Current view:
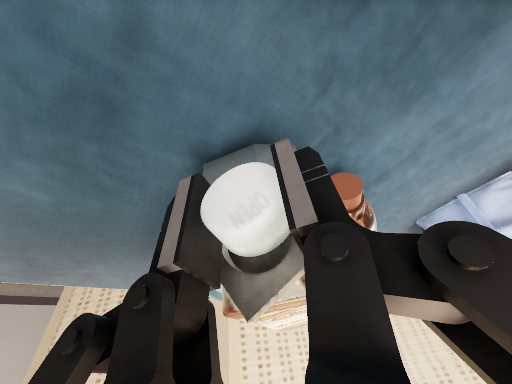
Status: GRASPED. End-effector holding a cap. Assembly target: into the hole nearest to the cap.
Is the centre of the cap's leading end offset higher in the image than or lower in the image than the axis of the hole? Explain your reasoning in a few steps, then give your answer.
Leading end at (257, 219), hole at (254, 234)
Gap along the axis ≈ 10.9 mm
Pushed straight in, it lands at (262, 227)
Its miss has a component of 6.7 px toward the top of the picture
Scale that way ≈ 2.3 px/mm
Offset = 6.7 / 2.3 = 2.9 mm
Answer: Higher

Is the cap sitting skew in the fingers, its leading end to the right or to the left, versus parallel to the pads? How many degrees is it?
Right, 1°

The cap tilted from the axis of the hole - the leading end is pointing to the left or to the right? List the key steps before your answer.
Leading end at (257, 219)
10 mm back along its center line: (245, 203)
If it were straight, that would be at (250, 210)
The difference has a component of 5.4 px to the left
At about 2.79 px/mm, that's 5.4 / 2.79 = 1.9 mm
Its rear end leans asin(1.9 / 10) = 11° that way, so its leading end points to the right
Answer: Right

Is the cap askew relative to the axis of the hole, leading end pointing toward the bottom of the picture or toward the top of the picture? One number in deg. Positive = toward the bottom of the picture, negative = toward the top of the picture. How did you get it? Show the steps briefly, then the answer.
Leading end at (257, 219)
10 mm back along its center line: (245, 203)
If it were straight, that would be at (250, 210)
The difference has a component of 7.7 px toward the top of the picture
At about 2.68 px/mm, that's 7.7 / 2.68 = 2.9 mm
Its rear end leans asin(2.9 / 10) = 17° that way, so its leading end points toward the bottom of the picture
Answer: +17
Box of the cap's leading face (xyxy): [222, 189, 296, 257]
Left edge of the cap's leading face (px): (222, 226)
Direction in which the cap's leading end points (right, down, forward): [0.40, 0.64, 0.66]
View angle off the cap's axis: 42°
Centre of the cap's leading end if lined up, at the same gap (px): (247, 227)
